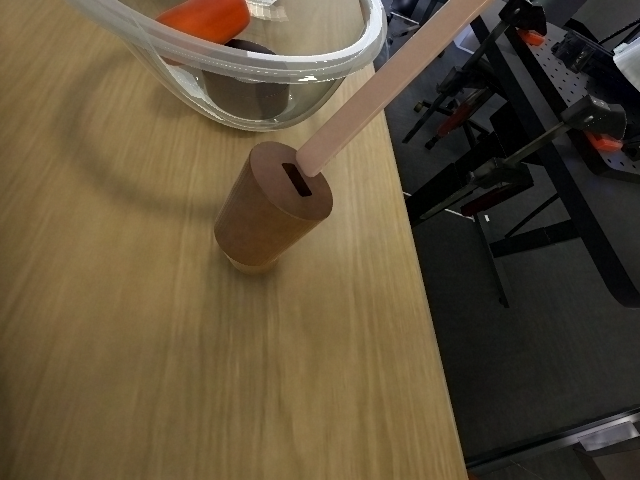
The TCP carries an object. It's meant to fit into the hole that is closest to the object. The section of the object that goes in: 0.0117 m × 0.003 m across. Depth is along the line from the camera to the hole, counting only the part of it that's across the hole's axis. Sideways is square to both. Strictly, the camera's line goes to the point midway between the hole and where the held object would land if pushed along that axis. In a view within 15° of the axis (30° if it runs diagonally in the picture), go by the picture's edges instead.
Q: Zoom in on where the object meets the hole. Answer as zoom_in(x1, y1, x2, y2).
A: zoom_in(250, 90, 400, 240)
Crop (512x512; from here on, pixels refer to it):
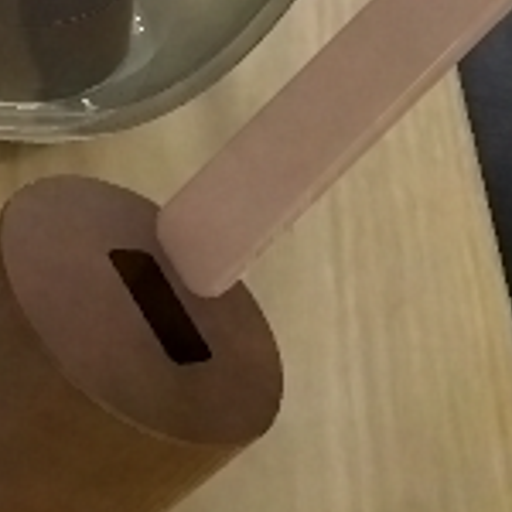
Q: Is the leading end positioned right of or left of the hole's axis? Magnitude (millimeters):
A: Left, 1 mm
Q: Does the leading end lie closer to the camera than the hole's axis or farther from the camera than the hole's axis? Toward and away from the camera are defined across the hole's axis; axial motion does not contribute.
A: Farther
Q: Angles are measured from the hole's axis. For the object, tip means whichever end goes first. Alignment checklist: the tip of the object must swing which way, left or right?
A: right
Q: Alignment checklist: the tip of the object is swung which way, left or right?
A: left
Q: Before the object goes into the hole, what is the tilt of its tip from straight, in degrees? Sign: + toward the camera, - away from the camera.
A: +8°
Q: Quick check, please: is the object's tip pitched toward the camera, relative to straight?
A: Yes
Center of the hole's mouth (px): (161, 305)
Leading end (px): (177, 265)
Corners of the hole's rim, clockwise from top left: (103, 248), (149, 250), (215, 359), (174, 366)
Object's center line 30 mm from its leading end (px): (393, 52)
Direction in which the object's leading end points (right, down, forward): [-0.71, 0.47, 0.52]
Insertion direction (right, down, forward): [-0.61, 0.44, 0.65]
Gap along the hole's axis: 4 mm
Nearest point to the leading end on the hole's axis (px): (179, 283)
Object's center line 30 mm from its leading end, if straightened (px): (368, 28)
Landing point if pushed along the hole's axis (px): (159, 287)
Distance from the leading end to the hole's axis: 3 mm
